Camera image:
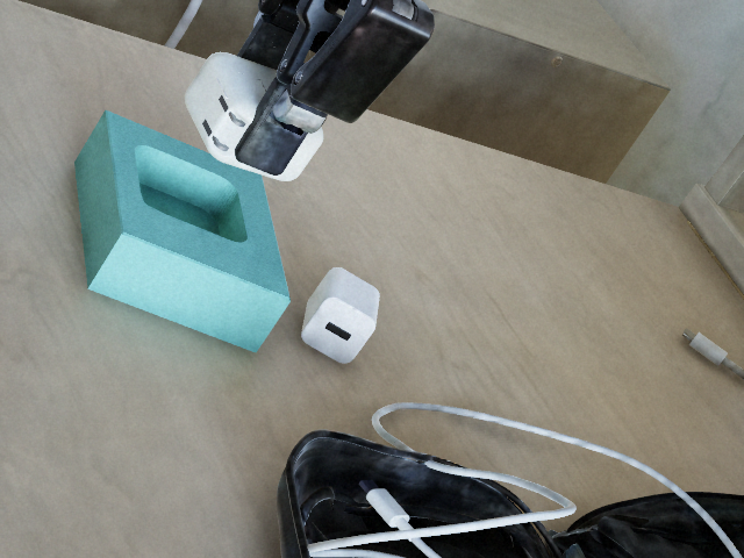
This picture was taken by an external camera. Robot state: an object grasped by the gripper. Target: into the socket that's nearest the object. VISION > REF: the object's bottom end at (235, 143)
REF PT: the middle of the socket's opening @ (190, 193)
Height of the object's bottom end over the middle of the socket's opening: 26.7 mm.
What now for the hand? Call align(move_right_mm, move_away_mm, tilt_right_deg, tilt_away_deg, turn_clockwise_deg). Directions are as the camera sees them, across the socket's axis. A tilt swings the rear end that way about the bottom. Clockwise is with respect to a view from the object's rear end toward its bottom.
align(-4.7, -5.6, -2, 0, 14)

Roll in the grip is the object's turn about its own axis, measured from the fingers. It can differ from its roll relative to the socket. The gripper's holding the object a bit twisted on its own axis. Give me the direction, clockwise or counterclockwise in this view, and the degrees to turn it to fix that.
Clockwise, 14°

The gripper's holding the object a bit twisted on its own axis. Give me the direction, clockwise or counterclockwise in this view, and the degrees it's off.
Counterclockwise, 14°
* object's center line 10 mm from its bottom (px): (248, 125)
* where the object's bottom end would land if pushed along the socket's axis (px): (203, 194)
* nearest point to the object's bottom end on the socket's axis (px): (222, 142)
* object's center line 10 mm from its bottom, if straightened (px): (247, 124)
